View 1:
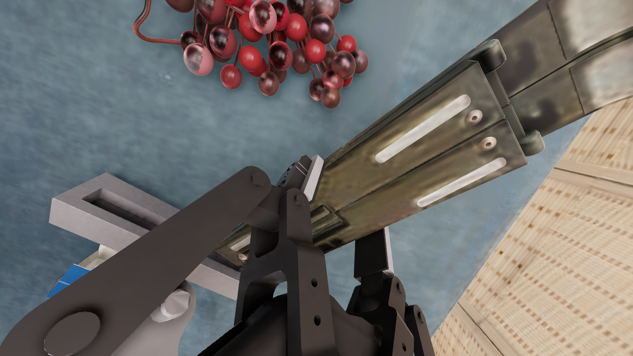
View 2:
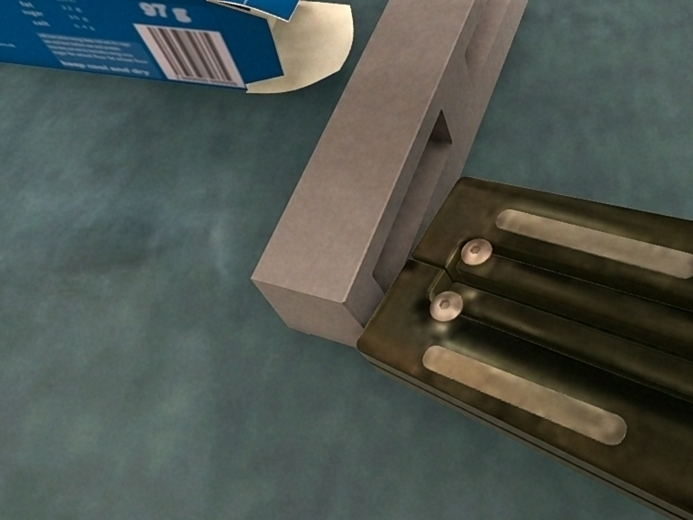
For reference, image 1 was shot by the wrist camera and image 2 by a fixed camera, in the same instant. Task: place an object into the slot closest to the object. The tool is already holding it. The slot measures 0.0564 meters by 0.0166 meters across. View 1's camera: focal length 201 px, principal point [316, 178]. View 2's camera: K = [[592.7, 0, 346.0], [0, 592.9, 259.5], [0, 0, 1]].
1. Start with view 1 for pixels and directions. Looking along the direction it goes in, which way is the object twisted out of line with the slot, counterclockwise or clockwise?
It's twisted 2° clockwise out of line.
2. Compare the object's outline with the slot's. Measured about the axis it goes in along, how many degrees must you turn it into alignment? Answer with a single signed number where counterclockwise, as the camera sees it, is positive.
+2 degrees
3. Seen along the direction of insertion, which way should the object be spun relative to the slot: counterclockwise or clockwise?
It should be spun counterclockwise.
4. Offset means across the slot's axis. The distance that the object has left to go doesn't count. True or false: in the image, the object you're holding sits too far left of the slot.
False
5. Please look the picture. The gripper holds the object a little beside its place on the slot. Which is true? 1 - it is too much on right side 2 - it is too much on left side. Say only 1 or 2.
1
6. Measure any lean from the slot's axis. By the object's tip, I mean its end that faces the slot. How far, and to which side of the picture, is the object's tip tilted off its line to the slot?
11° to the left
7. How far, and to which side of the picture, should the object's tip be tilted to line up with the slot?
11° to the right
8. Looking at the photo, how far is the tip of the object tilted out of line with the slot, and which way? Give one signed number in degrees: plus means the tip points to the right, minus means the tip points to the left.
-11°
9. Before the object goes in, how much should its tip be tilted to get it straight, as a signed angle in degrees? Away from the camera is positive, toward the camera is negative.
-7°
